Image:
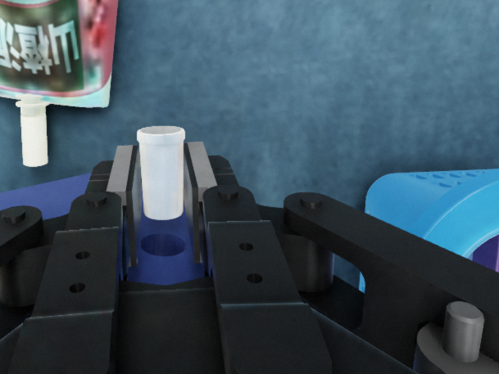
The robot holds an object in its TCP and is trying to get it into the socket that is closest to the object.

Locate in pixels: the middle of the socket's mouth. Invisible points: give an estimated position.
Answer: (162, 244)

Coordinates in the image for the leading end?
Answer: (163, 213)

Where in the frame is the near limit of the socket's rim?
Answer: (162, 256)

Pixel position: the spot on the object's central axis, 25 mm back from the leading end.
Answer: (161, 137)

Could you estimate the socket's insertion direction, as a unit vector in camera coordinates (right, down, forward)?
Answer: [-0.04, 0.98, 0.21]

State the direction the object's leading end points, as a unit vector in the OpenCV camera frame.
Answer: [0.03, 0.99, 0.15]

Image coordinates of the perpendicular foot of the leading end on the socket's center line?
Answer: (164, 211)

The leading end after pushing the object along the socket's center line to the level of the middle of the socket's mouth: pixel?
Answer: (162, 247)

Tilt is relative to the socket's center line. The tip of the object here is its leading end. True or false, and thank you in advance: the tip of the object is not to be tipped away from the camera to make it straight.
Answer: False

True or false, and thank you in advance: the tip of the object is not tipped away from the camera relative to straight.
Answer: True

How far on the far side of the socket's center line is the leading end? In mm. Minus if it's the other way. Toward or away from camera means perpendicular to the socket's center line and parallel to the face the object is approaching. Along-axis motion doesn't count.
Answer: -1.8

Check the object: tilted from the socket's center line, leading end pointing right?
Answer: Yes

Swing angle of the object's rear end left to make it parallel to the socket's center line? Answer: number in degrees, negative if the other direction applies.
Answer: -4
